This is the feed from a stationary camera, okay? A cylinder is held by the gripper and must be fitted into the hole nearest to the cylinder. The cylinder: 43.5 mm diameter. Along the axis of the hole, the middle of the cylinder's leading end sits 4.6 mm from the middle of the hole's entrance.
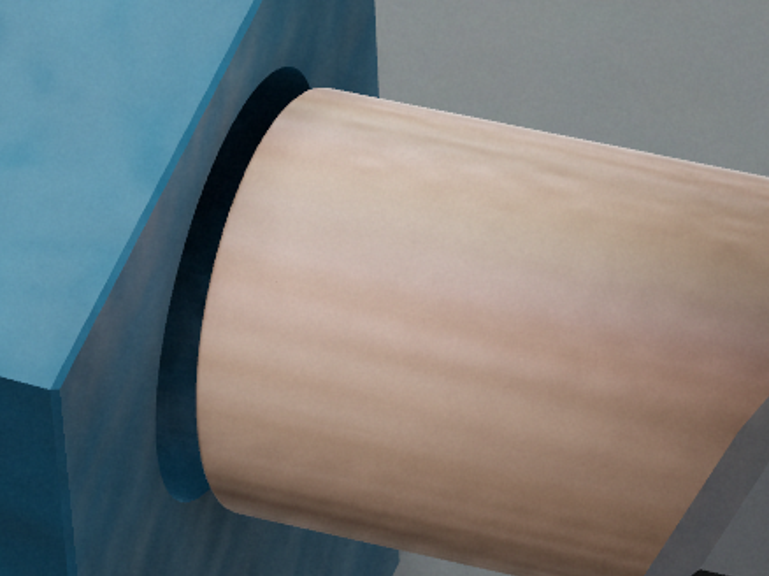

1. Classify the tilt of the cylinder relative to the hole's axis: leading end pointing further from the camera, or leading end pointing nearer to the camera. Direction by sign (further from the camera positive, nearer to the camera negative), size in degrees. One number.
4

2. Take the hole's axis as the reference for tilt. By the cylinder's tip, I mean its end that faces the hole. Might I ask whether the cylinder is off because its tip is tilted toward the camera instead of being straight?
No

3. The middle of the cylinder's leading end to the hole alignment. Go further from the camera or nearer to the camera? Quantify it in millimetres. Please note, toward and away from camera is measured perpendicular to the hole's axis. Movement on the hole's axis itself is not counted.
0.0 mm

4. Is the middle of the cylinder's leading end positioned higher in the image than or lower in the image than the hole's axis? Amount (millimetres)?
lower, 0.4 mm

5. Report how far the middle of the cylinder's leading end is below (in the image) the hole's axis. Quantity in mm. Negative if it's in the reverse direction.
0.4

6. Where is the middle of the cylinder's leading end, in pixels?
(279, 299)

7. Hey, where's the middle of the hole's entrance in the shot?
(238, 284)

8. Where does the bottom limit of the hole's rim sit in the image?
(182, 502)

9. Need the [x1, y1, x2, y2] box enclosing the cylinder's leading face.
[194, 86, 361, 512]

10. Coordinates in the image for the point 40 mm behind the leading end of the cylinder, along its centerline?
(656, 380)

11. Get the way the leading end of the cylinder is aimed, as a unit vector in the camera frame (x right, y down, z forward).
[-0.91, -0.19, 0.36]

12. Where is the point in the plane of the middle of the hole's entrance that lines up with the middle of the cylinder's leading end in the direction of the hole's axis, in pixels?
(237, 288)

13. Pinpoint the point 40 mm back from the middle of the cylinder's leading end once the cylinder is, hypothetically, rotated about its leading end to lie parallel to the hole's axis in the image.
(659, 397)
